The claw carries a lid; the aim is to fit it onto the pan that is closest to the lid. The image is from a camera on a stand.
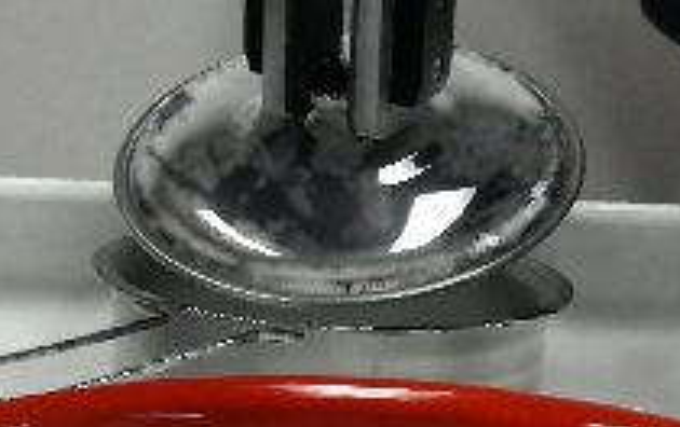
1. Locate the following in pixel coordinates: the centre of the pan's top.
(332, 271)
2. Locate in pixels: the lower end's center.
(349, 171)
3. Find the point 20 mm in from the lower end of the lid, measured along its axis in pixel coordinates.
(343, 88)
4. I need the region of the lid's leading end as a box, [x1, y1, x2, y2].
[114, 42, 585, 313]
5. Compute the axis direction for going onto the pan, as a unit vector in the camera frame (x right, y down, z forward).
[-0.07, 0.97, 0.23]
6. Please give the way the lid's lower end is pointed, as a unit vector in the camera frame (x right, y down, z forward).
[0.05, 0.80, 0.60]
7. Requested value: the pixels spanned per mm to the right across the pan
4.9
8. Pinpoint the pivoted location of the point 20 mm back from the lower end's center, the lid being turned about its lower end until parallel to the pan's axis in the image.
(355, 73)
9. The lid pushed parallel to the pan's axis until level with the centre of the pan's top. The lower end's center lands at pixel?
(342, 276)
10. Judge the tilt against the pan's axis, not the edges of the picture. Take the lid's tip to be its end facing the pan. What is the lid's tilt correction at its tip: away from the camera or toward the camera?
The tip needs 24° toward the camera.
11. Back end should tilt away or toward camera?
away
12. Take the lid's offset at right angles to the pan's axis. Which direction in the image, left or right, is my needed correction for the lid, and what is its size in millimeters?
Left, 2.0 mm
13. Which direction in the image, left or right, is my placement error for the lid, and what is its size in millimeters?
Right, 2.0 mm
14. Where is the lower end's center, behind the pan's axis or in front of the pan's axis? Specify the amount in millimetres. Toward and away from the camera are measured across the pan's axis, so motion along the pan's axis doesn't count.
Unclear from this view: somewhere between 14.0 mm in front and 1.0 mm in front. A closer look or another angle would help.
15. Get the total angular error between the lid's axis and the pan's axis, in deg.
25°
